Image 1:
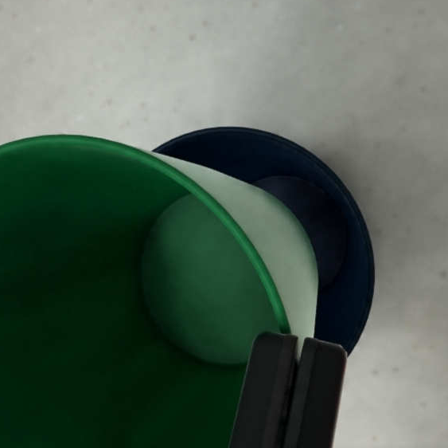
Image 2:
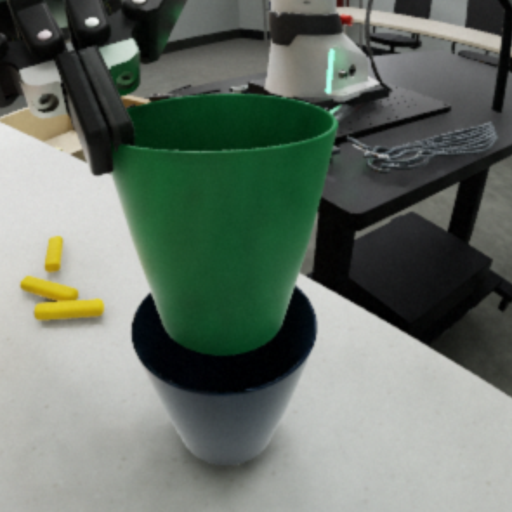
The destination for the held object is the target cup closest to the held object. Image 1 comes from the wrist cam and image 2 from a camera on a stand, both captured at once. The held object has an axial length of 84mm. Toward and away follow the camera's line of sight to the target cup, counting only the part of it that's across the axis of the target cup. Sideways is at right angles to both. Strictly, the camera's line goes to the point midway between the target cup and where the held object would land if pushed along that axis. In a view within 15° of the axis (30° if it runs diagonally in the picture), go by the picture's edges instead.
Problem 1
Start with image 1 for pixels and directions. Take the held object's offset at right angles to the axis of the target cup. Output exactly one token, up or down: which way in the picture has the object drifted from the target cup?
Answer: down

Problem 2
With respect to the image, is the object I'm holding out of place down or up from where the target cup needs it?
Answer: down

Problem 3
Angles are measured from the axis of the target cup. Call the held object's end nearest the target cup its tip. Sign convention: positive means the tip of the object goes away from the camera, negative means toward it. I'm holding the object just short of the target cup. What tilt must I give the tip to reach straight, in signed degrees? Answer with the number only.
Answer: 5

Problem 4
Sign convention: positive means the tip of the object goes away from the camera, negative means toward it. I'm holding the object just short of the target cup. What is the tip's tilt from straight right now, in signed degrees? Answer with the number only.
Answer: -5
